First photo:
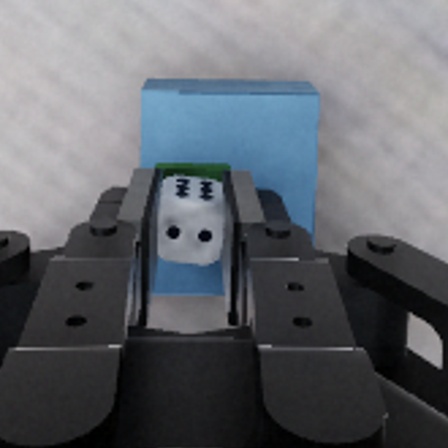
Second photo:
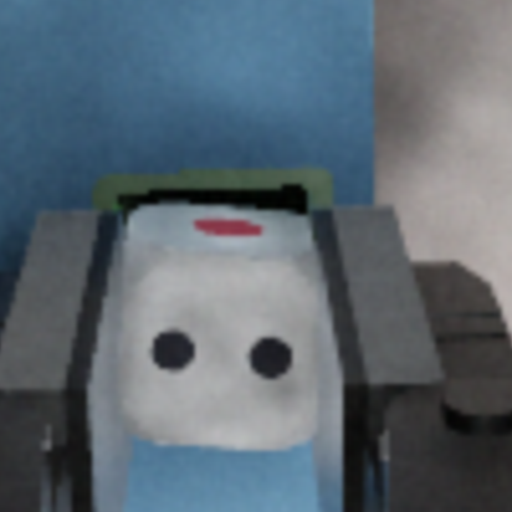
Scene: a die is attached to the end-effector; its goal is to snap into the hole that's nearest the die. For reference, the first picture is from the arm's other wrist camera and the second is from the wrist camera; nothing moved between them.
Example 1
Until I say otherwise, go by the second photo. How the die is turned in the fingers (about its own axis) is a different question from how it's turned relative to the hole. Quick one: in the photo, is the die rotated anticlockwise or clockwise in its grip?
It's rotated clockwise in its grip.

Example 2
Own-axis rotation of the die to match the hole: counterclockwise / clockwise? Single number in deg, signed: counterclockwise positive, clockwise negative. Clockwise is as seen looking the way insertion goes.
+7

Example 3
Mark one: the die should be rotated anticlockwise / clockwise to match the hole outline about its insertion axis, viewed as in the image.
anticlockwise

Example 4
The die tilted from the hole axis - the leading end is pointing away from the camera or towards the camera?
away

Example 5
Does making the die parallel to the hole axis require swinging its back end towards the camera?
no

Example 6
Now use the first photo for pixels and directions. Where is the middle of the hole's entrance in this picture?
(191, 200)

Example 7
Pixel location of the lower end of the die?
(191, 204)

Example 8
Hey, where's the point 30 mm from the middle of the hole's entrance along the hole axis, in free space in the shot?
(188, 249)

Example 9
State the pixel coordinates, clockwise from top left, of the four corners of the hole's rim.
(159, 169), (224, 169), (223, 231), (159, 231)

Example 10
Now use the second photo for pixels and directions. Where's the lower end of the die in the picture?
(219, 296)

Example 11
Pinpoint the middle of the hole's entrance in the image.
(217, 281)

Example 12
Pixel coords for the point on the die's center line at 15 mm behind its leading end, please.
(221, 353)

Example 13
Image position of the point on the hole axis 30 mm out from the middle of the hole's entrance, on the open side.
(224, 440)

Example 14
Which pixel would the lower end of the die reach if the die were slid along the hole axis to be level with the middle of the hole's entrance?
(218, 282)

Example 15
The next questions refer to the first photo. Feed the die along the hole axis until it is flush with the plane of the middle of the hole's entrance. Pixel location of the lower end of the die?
(191, 200)

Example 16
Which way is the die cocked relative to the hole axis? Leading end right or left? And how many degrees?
0°
